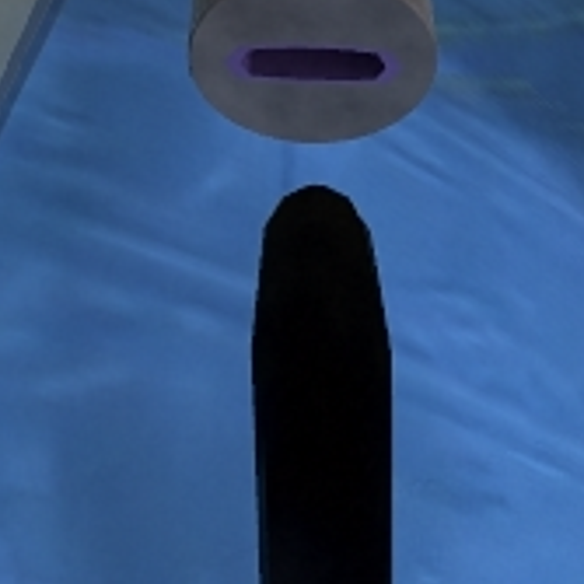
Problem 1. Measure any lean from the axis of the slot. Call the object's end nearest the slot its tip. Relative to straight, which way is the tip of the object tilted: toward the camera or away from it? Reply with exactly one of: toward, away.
toward

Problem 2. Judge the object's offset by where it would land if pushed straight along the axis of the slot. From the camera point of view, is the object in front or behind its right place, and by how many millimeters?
Behind, 5 mm

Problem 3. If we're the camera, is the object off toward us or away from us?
away from us

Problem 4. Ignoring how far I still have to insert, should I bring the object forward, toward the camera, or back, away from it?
I should bring it forward.
